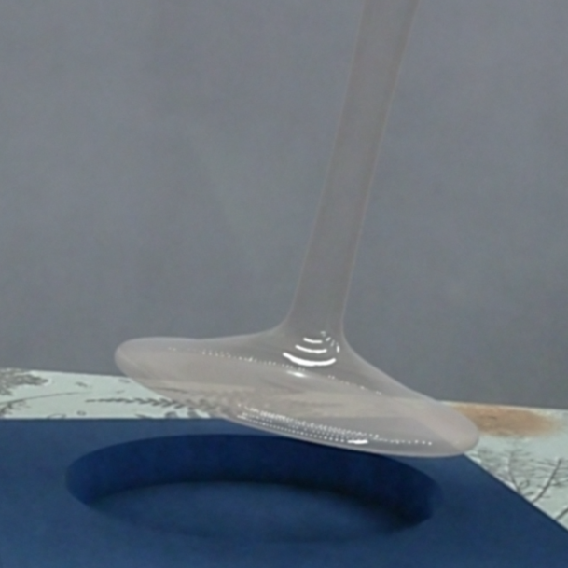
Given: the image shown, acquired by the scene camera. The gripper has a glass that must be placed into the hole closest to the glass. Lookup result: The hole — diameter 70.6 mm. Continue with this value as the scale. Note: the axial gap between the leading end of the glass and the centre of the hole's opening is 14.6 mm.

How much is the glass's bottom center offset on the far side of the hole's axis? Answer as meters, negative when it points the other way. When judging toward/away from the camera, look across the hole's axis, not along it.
0.006
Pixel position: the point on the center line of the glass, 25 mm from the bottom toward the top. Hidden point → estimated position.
(327, 270)
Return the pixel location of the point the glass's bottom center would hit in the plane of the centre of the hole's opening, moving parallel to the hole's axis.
(291, 475)
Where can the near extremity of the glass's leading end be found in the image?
(297, 440)
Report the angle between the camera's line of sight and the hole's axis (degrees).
74
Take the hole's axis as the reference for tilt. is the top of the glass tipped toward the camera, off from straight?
no
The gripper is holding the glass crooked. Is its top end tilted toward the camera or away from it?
away
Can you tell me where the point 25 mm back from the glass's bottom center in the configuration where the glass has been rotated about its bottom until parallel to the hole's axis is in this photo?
(304, 267)
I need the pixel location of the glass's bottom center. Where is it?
(296, 400)
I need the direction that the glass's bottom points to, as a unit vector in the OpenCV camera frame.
[-0.23, 0.95, 0.22]
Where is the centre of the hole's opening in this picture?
(255, 481)
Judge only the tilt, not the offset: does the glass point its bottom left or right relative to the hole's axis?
left
